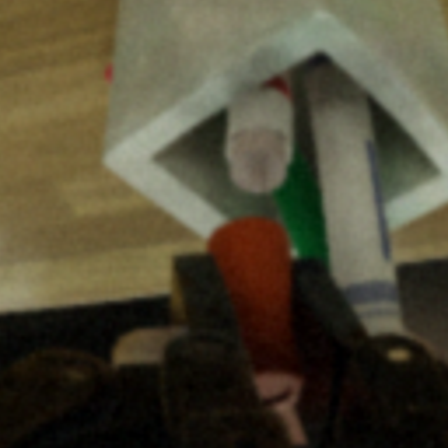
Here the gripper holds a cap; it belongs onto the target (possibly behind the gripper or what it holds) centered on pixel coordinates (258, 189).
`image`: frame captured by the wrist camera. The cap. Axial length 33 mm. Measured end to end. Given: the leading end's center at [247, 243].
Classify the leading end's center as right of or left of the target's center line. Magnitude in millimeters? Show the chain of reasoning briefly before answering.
Leading end at [247, 243], target at [258, 189]
Gap along the axis ≈ 15.6 mm
Pushed straight on, it lands at [247, 181]
Its miss has a component of 11.1 px left
Scale that way ≈ 4.91 px/mm
Offset = 11.1 / 4.91 = 2.3 mm
Answer: Left, 2.3 mm

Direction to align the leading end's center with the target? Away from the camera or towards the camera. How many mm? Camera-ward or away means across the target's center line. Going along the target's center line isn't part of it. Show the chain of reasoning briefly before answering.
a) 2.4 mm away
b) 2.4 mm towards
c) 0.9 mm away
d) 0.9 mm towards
Leading end at [247, 243], target at [258, 189]
Gap along the axis ≈ 15.6 mm
Pushed straight on, it lands at [247, 181]
Its miss has a component of 7.9 px towards the camera
Scale that way ≈ 3.24 px/mm
Offset = 7.9 / 3.24 = 2.4 mm
Answer: a

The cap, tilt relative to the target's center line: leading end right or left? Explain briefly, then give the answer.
Leading end at [247, 243]
30 mm back along its center line: [265, 378]
If it were straight, that would be at [246, 382]
The difference has a component of 18.4 px right
At about 5.81 px/mm, that's 18.4 / 5.81 = 3.2 mm
Its back end leans asin(3.2 / 30) = 6° that way, so its leading end points left
Answer: Left

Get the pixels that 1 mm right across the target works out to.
4.9
